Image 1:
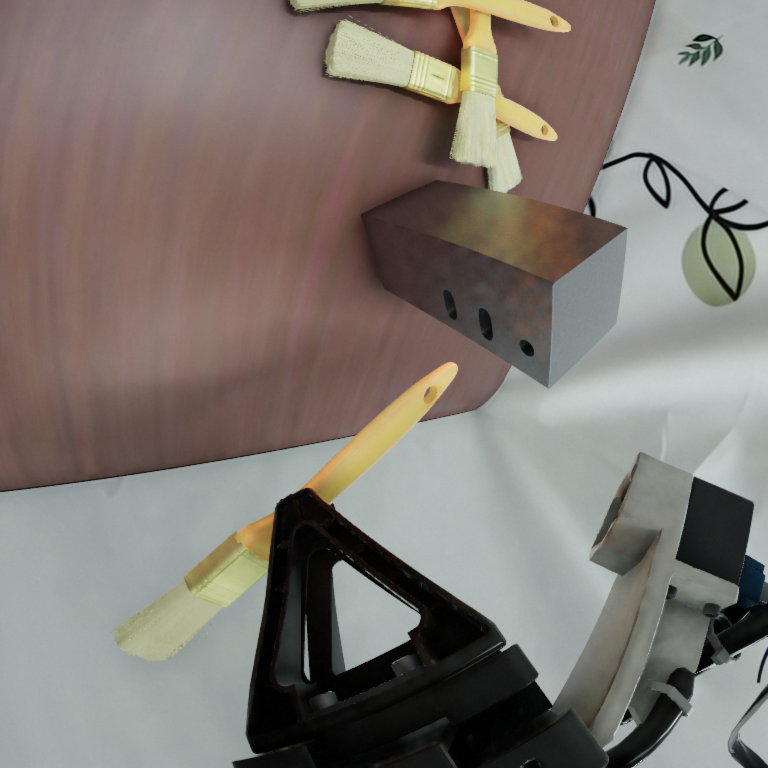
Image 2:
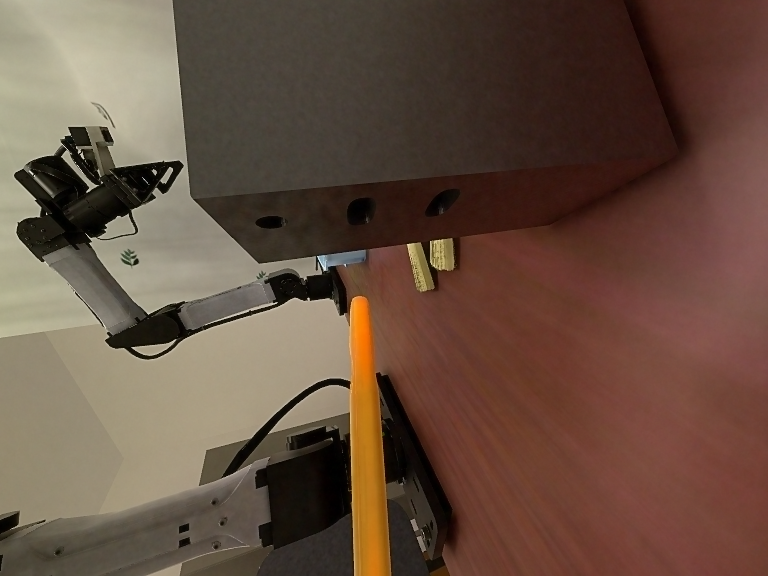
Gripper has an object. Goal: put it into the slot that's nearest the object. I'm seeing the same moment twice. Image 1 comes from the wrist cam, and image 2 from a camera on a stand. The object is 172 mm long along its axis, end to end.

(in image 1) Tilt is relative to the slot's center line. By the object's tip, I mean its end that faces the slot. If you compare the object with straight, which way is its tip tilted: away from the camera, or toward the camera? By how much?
Away from the camera, 4 degrees
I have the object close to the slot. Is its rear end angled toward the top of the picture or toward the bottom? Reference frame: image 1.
Bottom
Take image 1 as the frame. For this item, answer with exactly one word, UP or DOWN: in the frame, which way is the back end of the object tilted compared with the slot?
DOWN
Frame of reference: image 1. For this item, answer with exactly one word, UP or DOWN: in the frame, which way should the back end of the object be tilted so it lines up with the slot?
UP
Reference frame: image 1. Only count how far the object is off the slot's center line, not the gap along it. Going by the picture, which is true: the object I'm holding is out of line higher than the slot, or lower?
lower
